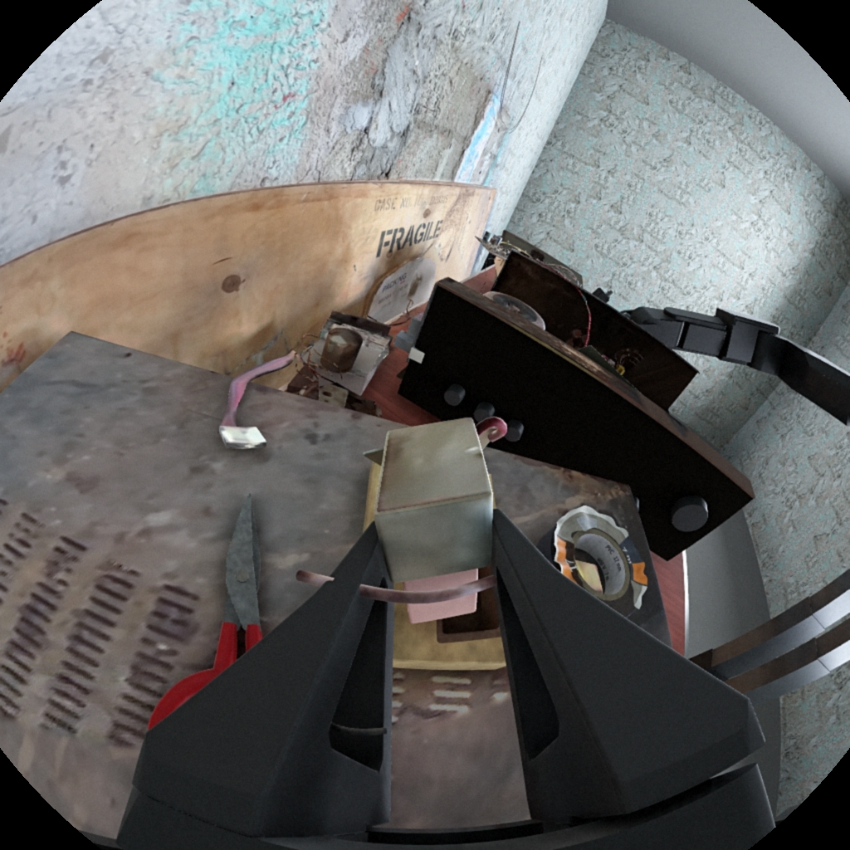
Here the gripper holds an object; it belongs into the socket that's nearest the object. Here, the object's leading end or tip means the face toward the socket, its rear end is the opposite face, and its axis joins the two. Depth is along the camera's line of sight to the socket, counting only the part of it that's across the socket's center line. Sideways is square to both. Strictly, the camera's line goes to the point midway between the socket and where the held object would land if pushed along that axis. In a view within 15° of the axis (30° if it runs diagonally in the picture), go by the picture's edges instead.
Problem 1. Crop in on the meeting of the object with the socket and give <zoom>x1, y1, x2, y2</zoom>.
<zoom>210, 350, 570, 710</zoom>
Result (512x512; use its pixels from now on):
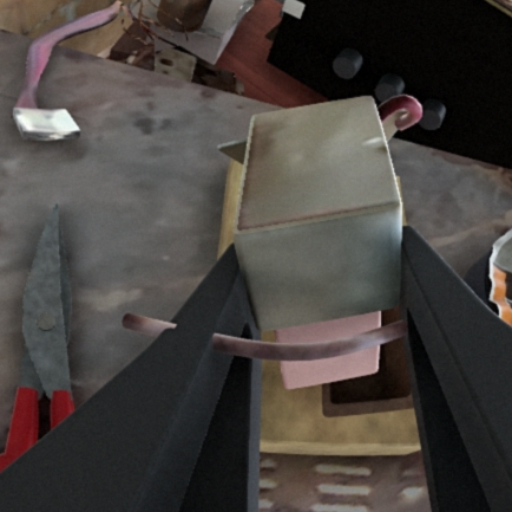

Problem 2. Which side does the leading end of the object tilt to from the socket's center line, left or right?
Right

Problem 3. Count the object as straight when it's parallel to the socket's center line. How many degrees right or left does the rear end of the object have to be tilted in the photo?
29° right.

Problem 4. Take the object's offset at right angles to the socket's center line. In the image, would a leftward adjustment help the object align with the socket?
No

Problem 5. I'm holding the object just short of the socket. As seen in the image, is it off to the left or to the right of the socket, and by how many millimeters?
To the left, 9.5 mm

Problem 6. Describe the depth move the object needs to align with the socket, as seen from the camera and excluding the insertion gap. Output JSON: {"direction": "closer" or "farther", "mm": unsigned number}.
{"direction": "farther", "mm": 11.9}

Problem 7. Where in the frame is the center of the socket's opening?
(368, 336)

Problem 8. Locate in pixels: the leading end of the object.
(328, 322)

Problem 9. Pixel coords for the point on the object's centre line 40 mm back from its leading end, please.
(310, 193)

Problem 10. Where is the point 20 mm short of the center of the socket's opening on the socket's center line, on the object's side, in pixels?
(403, 306)

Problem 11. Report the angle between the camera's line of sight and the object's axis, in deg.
38°

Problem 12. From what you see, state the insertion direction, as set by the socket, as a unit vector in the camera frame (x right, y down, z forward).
[-0.33, 0.69, 0.65]

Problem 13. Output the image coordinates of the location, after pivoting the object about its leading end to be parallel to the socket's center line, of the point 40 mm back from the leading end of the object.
(407, 239)

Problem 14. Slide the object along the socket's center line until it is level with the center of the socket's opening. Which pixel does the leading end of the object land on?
(314, 335)

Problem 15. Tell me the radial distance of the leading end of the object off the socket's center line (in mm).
15.3 mm

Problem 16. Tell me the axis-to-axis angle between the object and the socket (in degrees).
30°
